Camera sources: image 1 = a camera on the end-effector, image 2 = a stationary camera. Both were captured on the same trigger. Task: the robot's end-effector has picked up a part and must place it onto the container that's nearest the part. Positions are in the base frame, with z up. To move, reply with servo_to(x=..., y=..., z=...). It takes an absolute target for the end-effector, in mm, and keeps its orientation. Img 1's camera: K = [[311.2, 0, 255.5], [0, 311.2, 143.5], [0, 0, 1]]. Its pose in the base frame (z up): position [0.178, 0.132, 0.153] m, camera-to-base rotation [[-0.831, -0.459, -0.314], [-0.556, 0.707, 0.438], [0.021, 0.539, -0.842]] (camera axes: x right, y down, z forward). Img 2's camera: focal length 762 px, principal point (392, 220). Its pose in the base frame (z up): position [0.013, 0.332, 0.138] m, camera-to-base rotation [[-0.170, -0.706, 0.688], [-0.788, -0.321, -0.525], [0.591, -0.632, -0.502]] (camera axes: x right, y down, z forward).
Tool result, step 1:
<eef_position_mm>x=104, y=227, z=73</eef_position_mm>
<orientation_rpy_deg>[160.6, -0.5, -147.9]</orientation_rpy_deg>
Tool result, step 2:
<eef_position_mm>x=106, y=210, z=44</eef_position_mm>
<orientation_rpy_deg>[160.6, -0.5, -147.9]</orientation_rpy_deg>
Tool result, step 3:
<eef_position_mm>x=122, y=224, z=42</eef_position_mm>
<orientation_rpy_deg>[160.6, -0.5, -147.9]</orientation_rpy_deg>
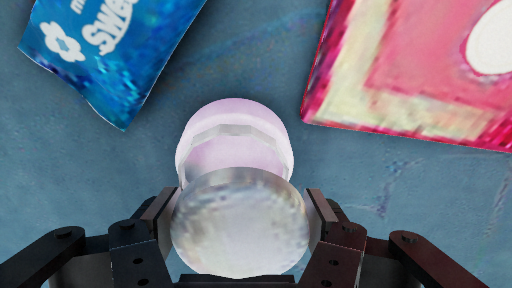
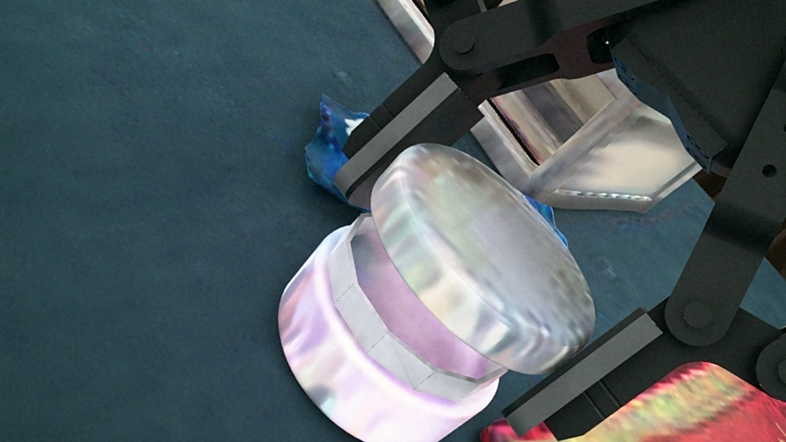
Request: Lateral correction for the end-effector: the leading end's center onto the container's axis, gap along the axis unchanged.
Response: servo_to(x=130, y=219, z=42)
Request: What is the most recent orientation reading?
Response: [160.6, -0.5, -147.9]
